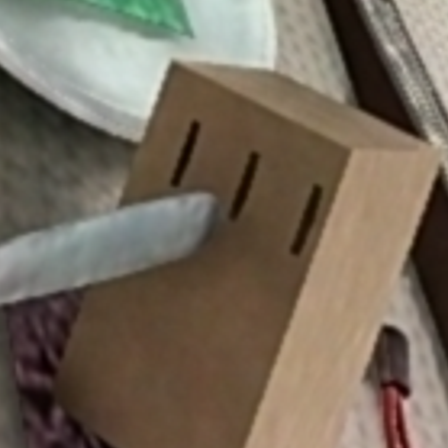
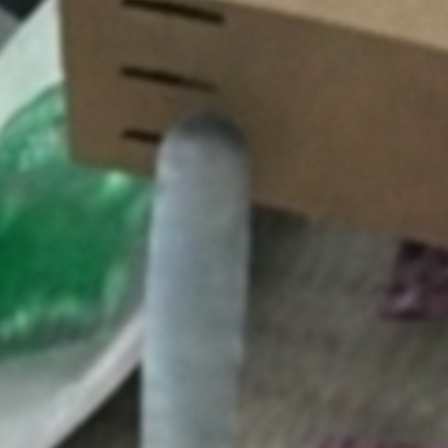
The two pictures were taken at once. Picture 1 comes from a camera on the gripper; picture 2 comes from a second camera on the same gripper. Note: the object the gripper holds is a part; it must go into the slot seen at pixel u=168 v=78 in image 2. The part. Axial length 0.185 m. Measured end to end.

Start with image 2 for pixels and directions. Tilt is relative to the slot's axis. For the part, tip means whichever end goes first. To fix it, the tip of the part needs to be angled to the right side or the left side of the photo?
It needs to be angled to the right side.
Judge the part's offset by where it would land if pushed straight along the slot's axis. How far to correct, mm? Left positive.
6.5 mm
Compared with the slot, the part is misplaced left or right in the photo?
Right
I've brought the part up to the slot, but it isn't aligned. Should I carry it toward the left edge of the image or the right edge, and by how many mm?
The left edge, 6.5 mm
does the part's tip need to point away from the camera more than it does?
yes
